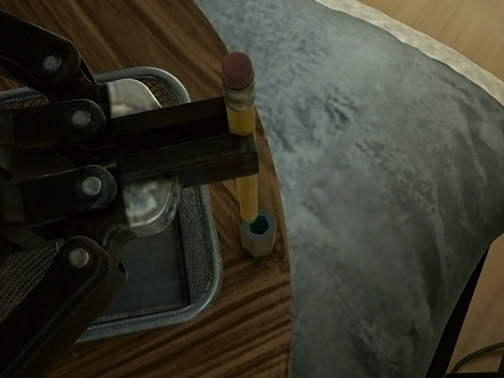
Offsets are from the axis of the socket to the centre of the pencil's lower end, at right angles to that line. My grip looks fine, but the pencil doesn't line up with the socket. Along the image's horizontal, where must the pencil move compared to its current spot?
To the right of it.
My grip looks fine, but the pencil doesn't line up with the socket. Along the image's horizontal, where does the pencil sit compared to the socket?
To the left of it.
